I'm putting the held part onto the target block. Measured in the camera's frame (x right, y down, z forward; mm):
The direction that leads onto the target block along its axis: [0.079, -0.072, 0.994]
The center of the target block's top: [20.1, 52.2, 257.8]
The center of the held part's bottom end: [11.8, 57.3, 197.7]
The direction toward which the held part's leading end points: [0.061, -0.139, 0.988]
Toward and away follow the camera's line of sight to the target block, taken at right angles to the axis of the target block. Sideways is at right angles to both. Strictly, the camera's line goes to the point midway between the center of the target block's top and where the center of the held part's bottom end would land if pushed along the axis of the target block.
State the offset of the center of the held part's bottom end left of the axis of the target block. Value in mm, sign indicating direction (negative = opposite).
3.5
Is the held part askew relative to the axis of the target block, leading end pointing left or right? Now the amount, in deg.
1° left
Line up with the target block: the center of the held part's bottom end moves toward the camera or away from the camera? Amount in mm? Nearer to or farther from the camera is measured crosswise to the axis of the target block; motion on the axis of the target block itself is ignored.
0.8 mm toward
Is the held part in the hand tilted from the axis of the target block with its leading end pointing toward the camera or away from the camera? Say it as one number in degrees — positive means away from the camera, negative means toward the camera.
-4
